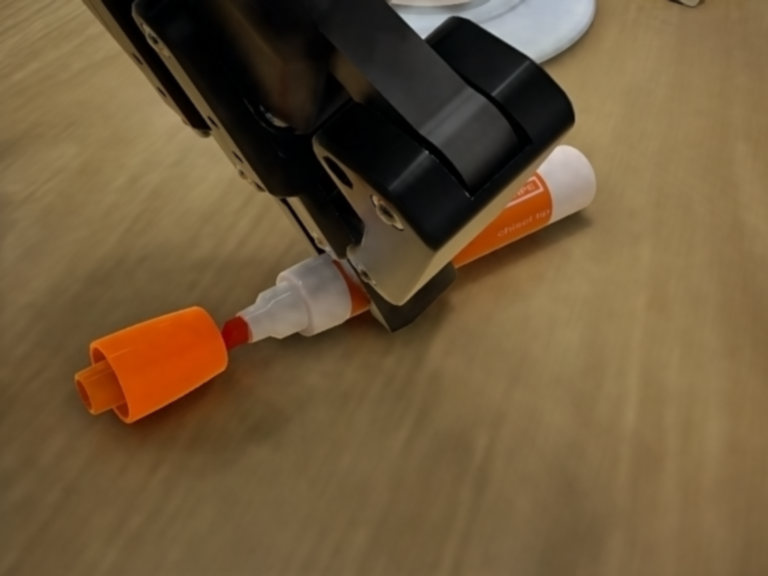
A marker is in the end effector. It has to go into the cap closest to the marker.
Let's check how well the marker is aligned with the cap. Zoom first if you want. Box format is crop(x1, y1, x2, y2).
crop(140, 250, 340, 450)
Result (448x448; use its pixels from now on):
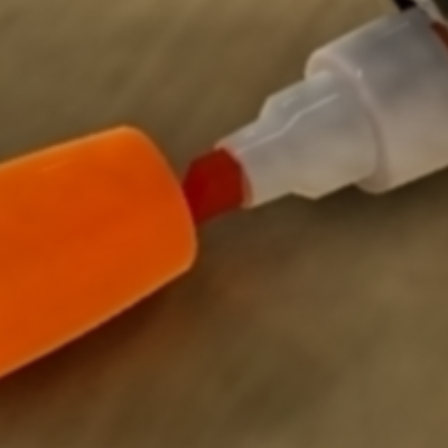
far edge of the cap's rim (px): [137, 206]
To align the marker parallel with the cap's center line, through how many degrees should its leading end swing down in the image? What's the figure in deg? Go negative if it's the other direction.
0
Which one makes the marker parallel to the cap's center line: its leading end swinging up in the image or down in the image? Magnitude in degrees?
0°
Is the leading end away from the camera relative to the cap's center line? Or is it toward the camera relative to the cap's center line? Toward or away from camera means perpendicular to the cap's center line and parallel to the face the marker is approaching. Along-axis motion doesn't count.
away
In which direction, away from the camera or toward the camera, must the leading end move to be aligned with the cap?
toward
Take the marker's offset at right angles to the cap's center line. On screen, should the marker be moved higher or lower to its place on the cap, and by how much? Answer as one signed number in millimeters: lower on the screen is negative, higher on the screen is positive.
+1.8 mm
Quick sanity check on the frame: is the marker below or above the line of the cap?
Below
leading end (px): [180, 207]
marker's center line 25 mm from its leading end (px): [392, 108]
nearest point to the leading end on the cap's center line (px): [180, 186]
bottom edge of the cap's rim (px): [185, 258]
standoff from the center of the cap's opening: 2.6 mm
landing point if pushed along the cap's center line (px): [157, 217]
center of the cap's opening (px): [156, 197]
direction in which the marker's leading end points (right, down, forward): [-0.79, 0.38, -0.48]
